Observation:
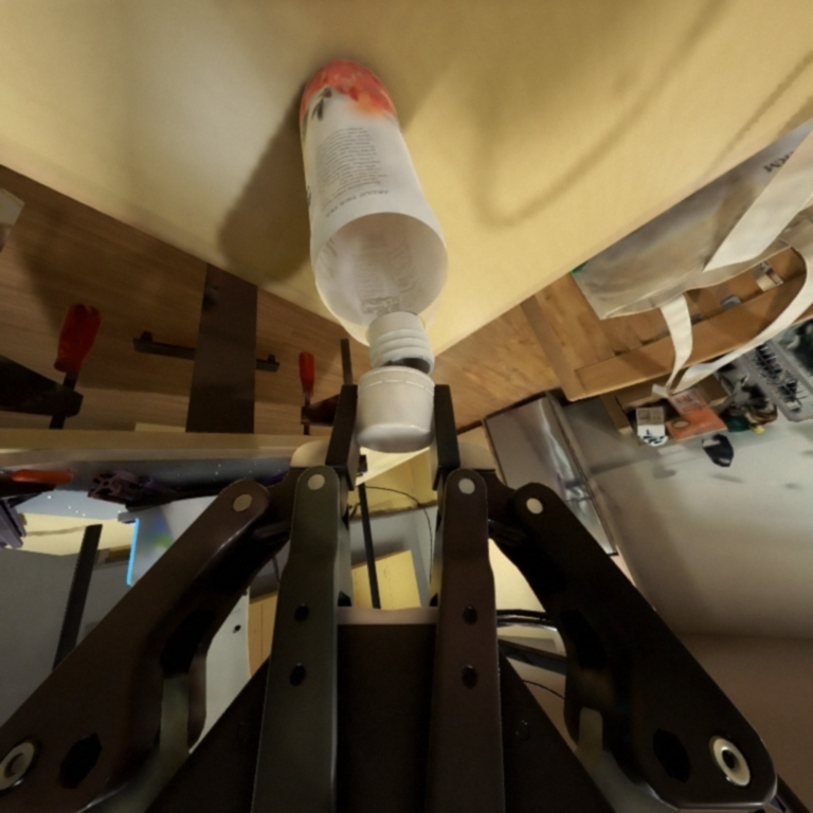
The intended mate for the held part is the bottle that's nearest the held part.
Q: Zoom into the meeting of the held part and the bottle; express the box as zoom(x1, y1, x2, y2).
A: zoom(320, 330, 450, 460)
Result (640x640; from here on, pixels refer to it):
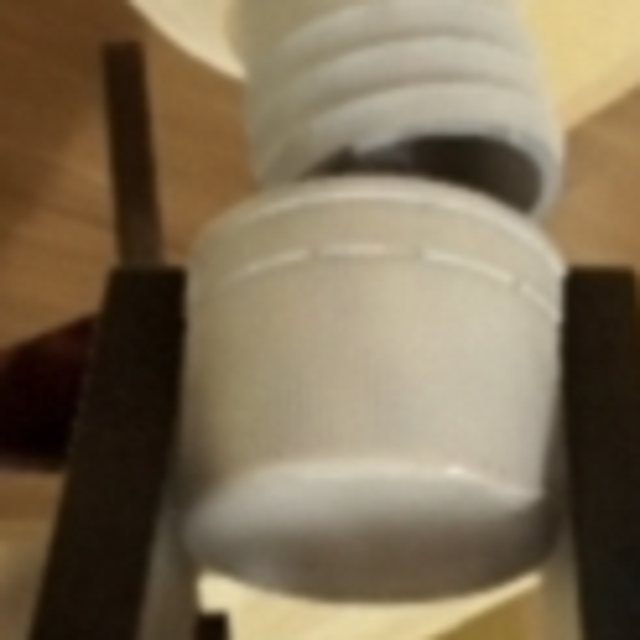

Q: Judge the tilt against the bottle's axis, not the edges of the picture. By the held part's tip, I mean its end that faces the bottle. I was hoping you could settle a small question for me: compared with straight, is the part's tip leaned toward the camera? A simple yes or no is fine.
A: No

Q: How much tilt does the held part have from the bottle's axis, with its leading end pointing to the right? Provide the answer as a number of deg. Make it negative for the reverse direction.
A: 11

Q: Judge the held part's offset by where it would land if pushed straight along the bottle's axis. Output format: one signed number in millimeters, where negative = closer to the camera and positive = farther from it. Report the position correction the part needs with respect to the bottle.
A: -2

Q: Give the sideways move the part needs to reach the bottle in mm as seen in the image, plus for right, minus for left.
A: +5 mm

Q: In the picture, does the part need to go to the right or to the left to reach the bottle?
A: It needs to go to the right.

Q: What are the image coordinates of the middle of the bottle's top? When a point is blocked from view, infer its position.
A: (418, 208)

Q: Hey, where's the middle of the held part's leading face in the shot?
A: (377, 289)

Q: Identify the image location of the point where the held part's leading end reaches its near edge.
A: (352, 172)

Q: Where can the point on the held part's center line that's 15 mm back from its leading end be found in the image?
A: (372, 448)

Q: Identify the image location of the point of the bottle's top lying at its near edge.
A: (403, 126)

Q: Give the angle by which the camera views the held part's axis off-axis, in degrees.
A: 58°

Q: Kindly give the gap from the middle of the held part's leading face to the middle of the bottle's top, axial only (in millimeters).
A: 5 mm

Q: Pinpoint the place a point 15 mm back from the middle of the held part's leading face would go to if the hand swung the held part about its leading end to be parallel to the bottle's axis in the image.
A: (410, 452)

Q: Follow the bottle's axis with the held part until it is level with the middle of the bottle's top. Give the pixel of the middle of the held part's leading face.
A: (365, 234)
